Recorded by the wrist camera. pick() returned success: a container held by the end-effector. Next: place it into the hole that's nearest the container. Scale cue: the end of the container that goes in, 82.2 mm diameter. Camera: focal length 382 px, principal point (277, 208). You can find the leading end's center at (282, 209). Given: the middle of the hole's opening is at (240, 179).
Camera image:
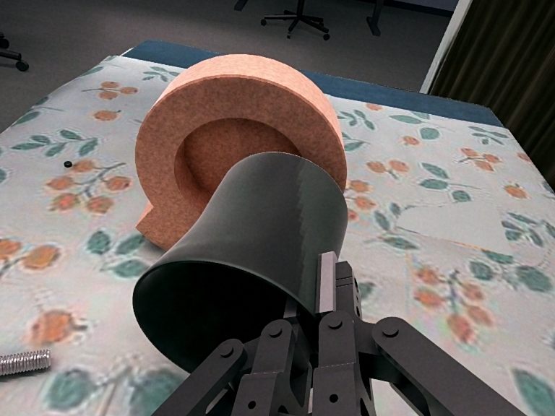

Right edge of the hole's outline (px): (306, 188)
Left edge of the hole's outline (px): (173, 169)
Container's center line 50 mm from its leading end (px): (258, 264)
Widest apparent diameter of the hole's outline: 135 px
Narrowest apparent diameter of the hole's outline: 109 px
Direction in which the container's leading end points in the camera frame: [0.26, -0.57, 0.78]
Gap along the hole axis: 14 mm
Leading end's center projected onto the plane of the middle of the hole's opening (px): (283, 196)
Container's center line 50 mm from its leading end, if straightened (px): (278, 269)
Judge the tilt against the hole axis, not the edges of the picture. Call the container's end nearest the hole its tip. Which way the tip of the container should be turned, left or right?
It should be turned to the left.
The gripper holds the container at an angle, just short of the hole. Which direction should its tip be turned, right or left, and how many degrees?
Left, 12 degrees
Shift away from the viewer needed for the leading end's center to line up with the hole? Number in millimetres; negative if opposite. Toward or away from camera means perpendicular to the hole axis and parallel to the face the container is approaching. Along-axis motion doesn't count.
-9
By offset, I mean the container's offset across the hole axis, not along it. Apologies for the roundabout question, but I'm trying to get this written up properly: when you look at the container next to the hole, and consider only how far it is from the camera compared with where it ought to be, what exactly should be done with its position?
Move it closer to the camera
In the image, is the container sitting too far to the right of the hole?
Yes
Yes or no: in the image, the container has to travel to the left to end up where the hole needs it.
Yes
